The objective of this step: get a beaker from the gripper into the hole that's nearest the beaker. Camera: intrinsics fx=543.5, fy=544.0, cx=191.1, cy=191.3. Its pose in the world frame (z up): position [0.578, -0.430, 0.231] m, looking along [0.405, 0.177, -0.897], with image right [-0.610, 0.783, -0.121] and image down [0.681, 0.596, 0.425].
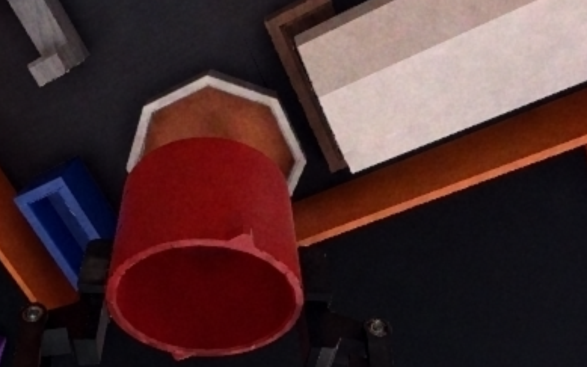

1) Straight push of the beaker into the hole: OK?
No. Tilt the beaker's back end 8° left and 17° toward the camera, pivoting on its leading end. Then guide it straight in.
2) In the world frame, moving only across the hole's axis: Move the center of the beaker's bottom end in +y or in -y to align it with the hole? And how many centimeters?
0.0 cm
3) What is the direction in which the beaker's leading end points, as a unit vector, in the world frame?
[-0.20, -0.26, -0.95]
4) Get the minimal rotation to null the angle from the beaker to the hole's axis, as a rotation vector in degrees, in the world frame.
[15, -11, 0]
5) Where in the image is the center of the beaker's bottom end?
(206, 201)
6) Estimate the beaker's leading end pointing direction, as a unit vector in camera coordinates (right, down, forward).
[0.03, -0.69, 0.72]
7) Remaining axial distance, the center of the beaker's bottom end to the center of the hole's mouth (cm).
3.3 cm
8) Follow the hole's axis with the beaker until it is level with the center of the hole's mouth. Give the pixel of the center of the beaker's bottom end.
(214, 164)
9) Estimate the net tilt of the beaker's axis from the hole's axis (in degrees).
19°
